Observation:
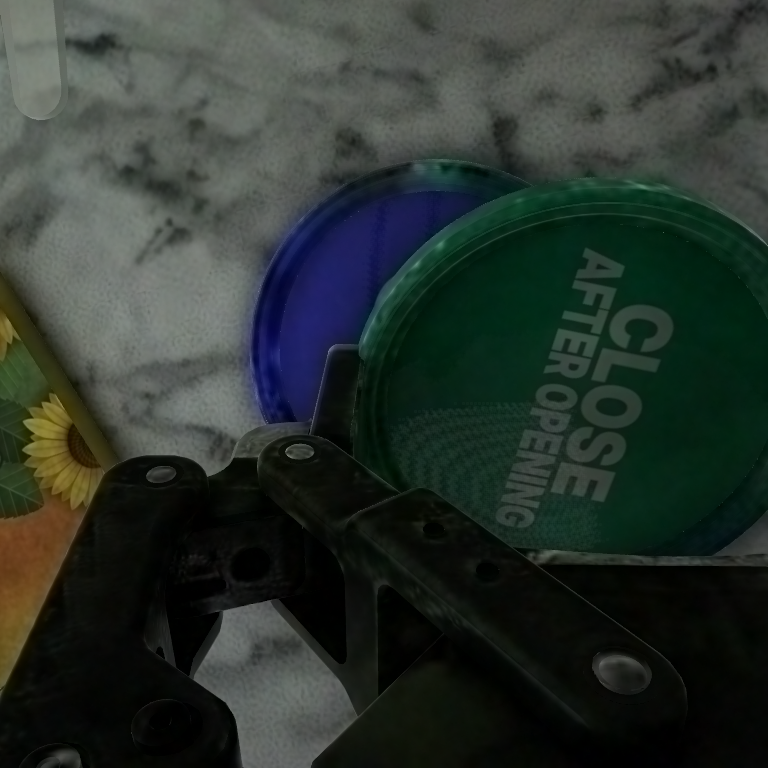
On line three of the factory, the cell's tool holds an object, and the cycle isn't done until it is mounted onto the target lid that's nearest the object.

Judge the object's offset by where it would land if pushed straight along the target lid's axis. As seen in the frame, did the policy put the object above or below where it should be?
Below
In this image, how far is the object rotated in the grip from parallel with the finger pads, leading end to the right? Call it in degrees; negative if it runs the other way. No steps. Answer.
0
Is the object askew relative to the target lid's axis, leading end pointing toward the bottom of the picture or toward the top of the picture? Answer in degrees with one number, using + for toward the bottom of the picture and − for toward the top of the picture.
-28
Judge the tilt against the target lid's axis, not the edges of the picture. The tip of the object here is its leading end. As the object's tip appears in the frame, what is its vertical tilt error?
Tip tilted up
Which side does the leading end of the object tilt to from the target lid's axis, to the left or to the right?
Left
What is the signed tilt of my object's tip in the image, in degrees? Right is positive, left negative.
-9°
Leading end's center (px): (577, 400)
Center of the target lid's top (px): (427, 348)
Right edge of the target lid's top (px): (623, 347)
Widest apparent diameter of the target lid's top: 377 px
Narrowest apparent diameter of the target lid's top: 371 px
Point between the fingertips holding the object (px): (568, 365)
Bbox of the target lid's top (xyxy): [249, 161, 621, 536]
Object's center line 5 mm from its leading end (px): (581, 414)
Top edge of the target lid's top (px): (427, 157)
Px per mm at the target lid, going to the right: 4.4
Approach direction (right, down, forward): [0.20, -0.01, 0.98]
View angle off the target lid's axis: 9 deg
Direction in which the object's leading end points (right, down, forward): [0.03, -0.48, 0.88]
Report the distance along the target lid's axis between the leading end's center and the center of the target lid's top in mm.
Can't tell exactly from nearly end-on: probably 8 to 28 mm. A look from the side would settle it.
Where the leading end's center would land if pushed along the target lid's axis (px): (574, 397)
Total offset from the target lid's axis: 34 mm
